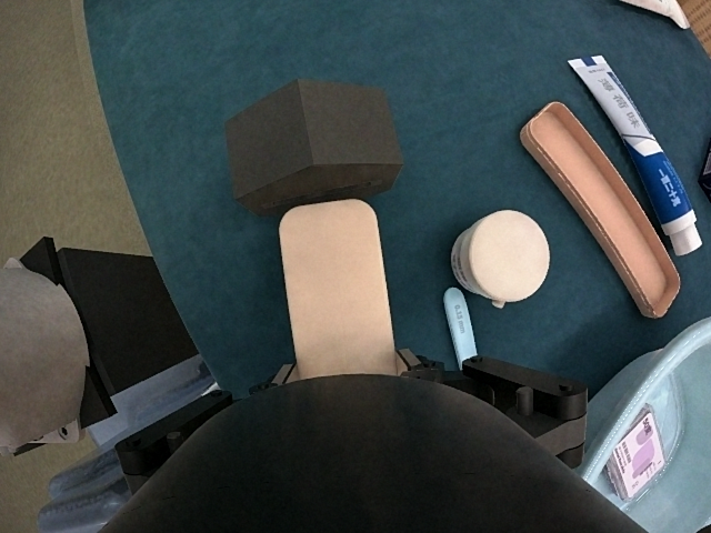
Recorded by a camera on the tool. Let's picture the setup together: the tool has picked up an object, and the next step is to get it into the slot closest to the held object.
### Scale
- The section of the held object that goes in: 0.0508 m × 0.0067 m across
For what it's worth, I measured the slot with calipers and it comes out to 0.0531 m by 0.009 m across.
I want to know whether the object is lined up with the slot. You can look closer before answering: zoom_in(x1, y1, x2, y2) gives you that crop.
zoom_in(170, 140, 460, 430)
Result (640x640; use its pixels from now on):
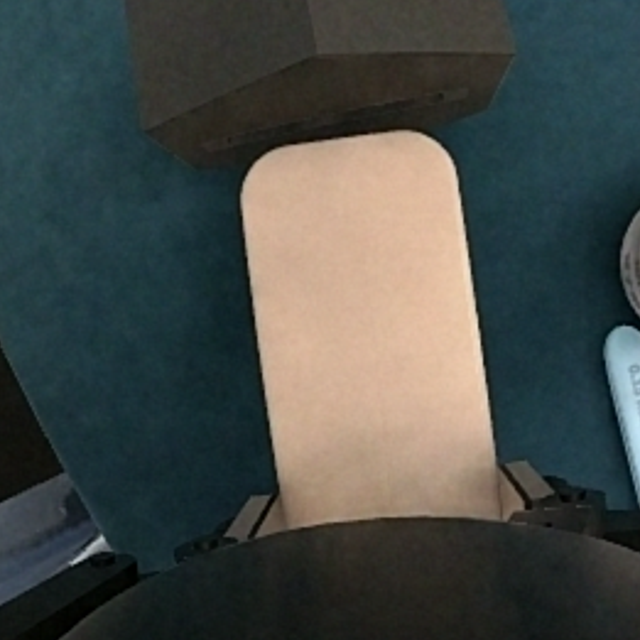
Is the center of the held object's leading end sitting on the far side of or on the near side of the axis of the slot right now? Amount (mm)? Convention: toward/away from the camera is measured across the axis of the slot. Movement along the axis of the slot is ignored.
Unclear from this view: probably between 9.0 mm to the near side and 1.0 mm to the far side. A closer look or another angle would help.
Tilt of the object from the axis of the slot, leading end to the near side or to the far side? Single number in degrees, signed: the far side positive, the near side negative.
1
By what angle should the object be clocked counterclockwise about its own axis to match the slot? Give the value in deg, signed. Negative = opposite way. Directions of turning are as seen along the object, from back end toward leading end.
0
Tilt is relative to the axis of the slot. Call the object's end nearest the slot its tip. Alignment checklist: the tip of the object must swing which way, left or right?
left
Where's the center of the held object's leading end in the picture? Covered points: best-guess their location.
(342, 139)
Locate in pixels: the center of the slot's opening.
(335, 118)
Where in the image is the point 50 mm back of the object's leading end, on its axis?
(370, 351)
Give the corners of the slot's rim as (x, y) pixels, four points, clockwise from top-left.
(224, 138), (445, 91), (442, 101), (231, 145)
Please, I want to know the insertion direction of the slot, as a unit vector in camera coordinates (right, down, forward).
[-0.21, -0.98, 0.03]
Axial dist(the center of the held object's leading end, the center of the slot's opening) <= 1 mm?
no
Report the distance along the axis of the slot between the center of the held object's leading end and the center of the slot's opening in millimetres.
5.9 mm
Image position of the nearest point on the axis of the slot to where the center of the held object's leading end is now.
(340, 141)
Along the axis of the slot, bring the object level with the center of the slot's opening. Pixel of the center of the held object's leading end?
(337, 115)
